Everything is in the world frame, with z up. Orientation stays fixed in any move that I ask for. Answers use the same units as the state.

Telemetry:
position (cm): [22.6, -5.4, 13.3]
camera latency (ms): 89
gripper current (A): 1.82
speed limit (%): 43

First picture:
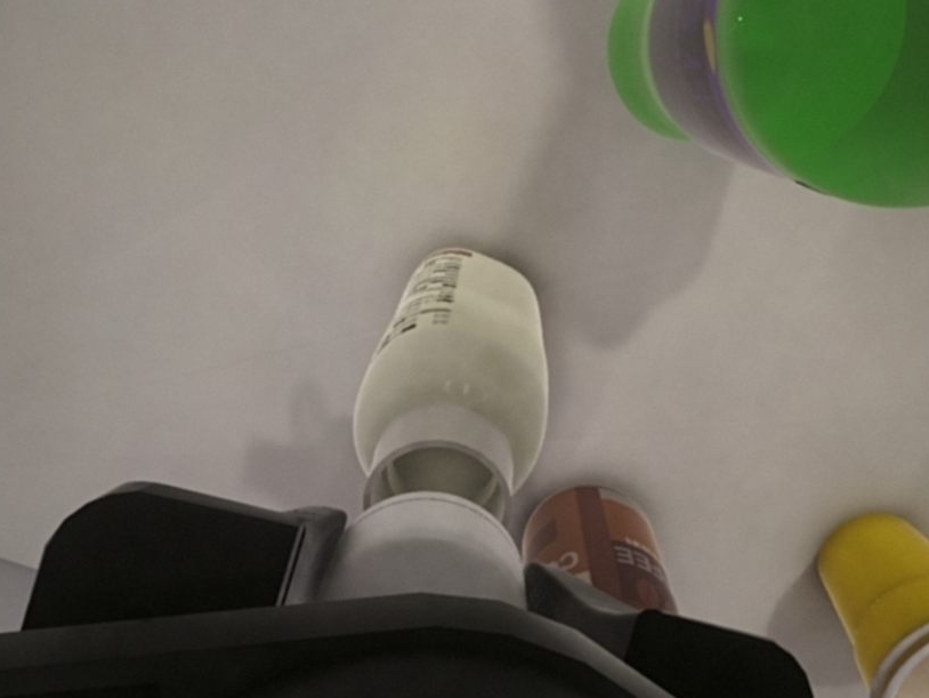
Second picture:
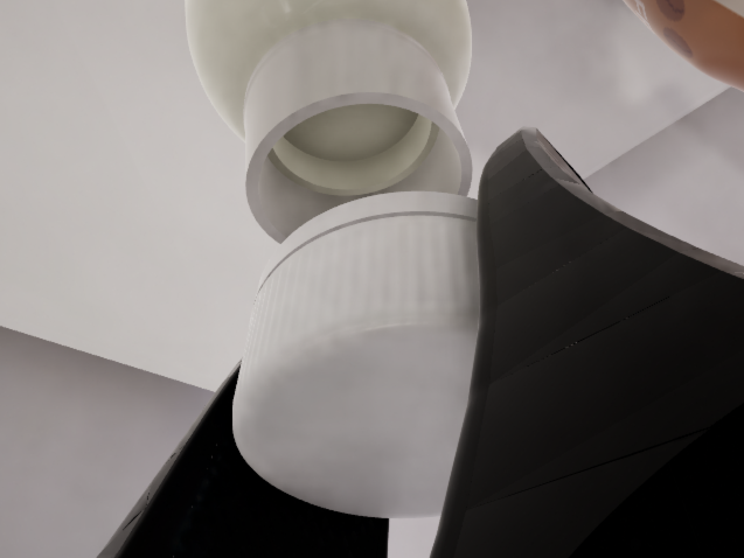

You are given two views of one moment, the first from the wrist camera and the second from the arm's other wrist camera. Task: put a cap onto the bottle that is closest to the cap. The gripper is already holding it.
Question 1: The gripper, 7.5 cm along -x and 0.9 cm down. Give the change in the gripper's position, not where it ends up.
[-7.5, 0.0, -0.9]
